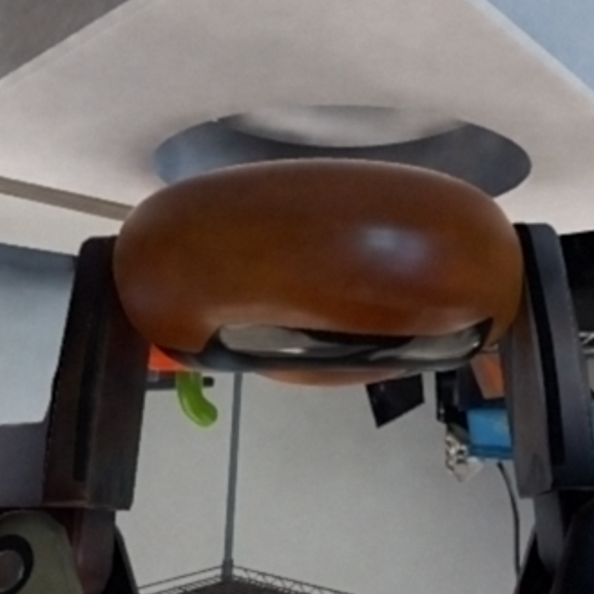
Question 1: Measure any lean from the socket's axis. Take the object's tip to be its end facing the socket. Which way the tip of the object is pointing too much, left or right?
It points too much to the left.
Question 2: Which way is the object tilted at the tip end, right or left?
Left
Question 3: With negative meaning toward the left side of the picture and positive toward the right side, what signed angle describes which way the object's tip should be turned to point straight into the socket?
+2°
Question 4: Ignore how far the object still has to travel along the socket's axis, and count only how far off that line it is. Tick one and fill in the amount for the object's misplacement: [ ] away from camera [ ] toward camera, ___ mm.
Toward camera, 5.6 mm
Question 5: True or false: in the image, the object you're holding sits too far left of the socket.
True
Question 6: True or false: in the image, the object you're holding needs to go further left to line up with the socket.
False
